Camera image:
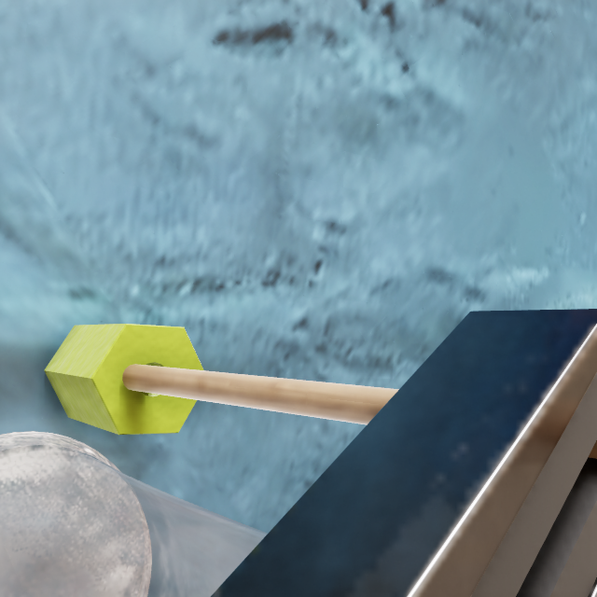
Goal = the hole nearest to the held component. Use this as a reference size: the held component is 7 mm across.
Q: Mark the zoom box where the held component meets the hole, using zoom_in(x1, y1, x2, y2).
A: zoom_in(30, 290, 180, 440)
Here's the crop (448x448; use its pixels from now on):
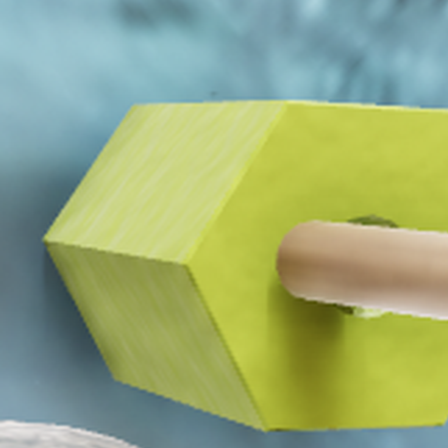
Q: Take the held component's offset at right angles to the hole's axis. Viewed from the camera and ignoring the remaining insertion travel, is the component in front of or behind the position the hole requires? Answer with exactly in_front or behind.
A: in_front
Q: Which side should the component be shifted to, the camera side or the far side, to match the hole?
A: The far side, 6.1 mm.
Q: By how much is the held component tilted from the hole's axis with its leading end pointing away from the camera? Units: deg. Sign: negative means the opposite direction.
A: -8.4
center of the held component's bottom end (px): [307, 259]
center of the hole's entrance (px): [368, 266]
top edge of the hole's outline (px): [377, 215]
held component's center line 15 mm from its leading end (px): [396, 270]
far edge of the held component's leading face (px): [342, 264]
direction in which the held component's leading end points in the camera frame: [-0.67, 0.02, 0.74]
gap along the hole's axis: 0.7 mm
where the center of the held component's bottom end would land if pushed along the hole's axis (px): [304, 259]
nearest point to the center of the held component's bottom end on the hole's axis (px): [371, 267]
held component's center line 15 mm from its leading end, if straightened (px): [373, 268]
